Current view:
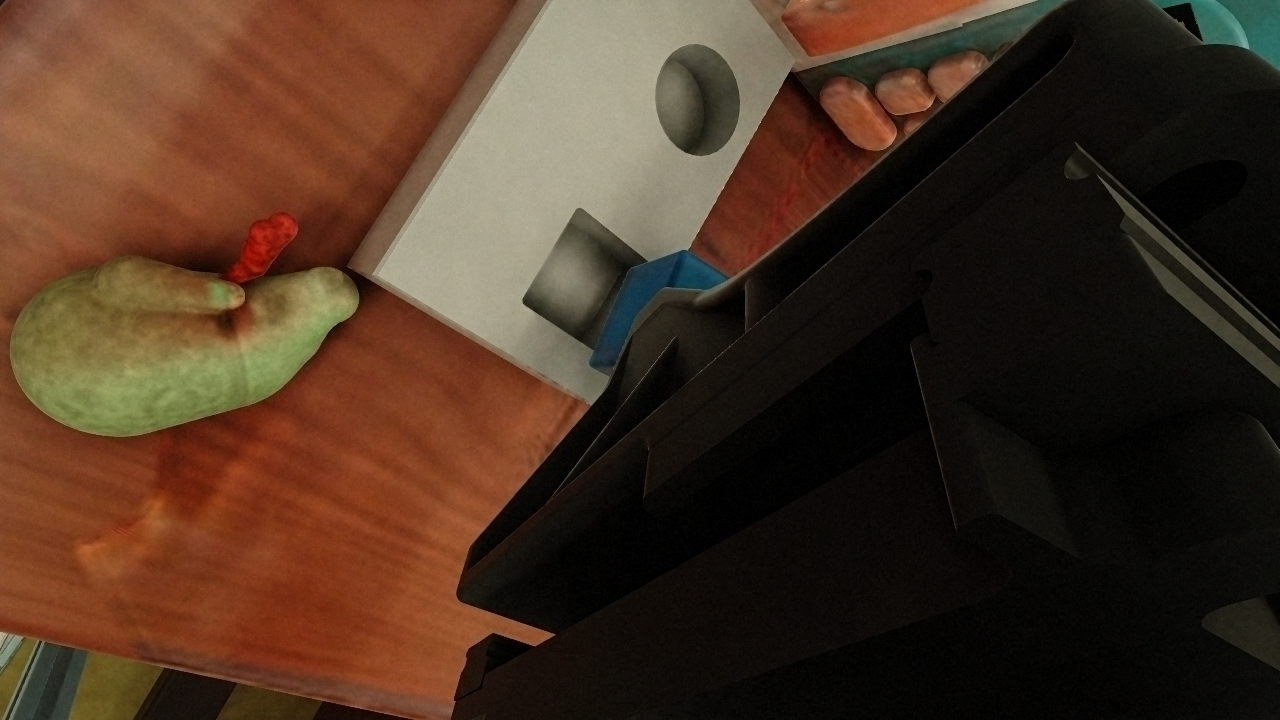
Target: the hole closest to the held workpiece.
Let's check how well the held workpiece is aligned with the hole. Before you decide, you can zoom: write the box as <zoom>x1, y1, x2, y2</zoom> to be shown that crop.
<zoom>440, 140, 800, 500</zoom>
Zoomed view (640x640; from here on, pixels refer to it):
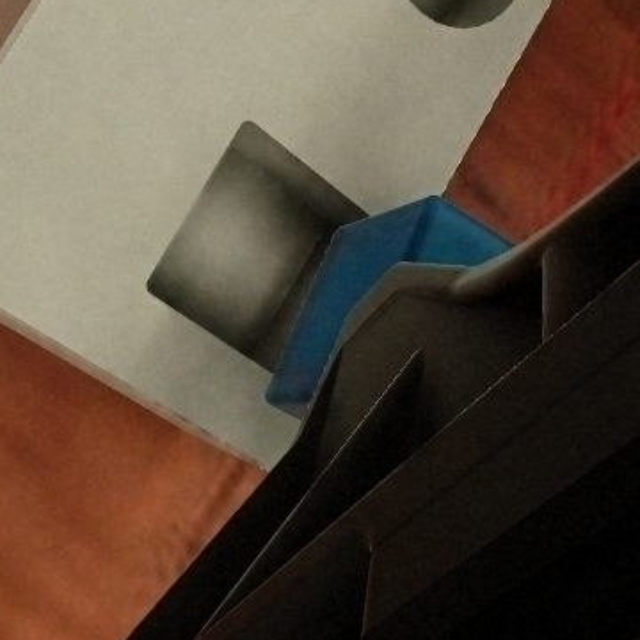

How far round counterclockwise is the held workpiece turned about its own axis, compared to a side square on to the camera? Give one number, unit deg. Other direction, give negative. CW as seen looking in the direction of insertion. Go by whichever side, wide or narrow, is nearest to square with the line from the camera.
-32.5

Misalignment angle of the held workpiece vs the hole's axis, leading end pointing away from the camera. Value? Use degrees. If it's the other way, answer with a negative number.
7.0

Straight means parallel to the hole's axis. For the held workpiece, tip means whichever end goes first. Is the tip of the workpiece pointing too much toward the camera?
No

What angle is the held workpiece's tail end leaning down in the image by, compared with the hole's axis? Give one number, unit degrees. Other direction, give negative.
-10.8

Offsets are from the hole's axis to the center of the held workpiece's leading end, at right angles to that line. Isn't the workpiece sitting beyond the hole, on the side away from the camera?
Yes

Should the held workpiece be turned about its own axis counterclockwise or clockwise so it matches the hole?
clockwise

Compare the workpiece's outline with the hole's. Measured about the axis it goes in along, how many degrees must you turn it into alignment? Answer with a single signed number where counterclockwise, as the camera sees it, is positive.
-3.6 degrees

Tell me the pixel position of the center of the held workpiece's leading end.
(377, 355)

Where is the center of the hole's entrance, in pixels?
(270, 256)

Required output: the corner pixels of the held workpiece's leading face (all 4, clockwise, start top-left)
(334, 224), (484, 314), (418, 482), (258, 401)

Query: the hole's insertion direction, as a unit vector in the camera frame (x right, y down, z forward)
[-0.53, -0.17, 0.83]

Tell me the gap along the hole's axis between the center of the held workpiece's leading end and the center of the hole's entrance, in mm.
12.9

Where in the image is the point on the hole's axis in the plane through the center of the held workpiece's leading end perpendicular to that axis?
(309, 262)
